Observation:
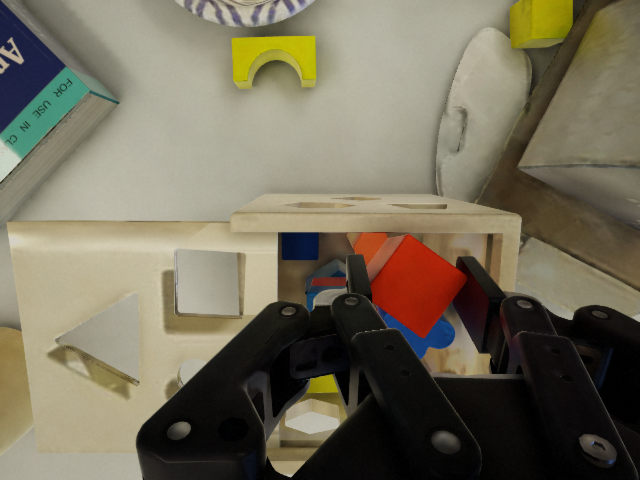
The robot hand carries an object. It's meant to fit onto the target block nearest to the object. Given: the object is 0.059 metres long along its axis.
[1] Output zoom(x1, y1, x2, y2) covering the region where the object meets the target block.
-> zoom(310, 180, 510, 380)
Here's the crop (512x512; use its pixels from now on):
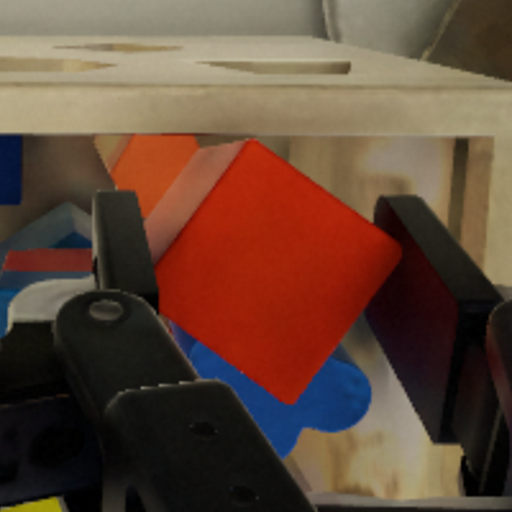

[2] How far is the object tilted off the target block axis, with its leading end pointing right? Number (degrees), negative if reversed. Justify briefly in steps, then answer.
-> Leading end at (215, 244)
50 mm back along its center line: (265, 266)
If it were straight, that would be at (278, 329)
The difference has a component of 13.8 px left
At about 6.42 px/mm, that's 13.8 / 6.42 = 2.1 mm
Its tail end leans asin(2.1 / 50) = 2° that way, so its leading end points right
So: +2

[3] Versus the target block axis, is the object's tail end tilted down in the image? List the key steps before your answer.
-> Leading end at (215, 244)
50 mm back along its center line: (265, 266)
If it were straight, that would be at (278, 329)
The difference has a component of 60.9 px up in the image
At about 6.2 px/mm, that's 60.9 / 6.2 = 9.8 mm
Its tail end leans asin(9.8 / 50) = 11° that way, so its leading end points down in the image
So: No

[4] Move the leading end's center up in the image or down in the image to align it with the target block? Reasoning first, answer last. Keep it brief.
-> Leading end at (215, 244), target block at (162, 174)
Gap along the axis ≈ 66.1 mm
Pushed straight on, it lands at (166, 179)
Its miss has a component of 4.6 px down in the image
Scale that way ≈ 3.71 px/mm
Offset = 4.6 / 3.71 = 1.2 mm
So: Up

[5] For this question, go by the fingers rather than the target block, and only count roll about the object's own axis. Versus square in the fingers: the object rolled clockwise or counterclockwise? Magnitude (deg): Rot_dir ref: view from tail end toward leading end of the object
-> 35° clockwise
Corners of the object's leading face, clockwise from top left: (200, 144), (316, 228), (230, 345), (114, 260)
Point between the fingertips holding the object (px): (250, 243)
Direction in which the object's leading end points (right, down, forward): [0.03, 0.02, 1.00]
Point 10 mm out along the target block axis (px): (168, 182)
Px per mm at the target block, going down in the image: 3.7
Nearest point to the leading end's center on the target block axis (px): (210, 238)
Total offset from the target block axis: 1.5 mm
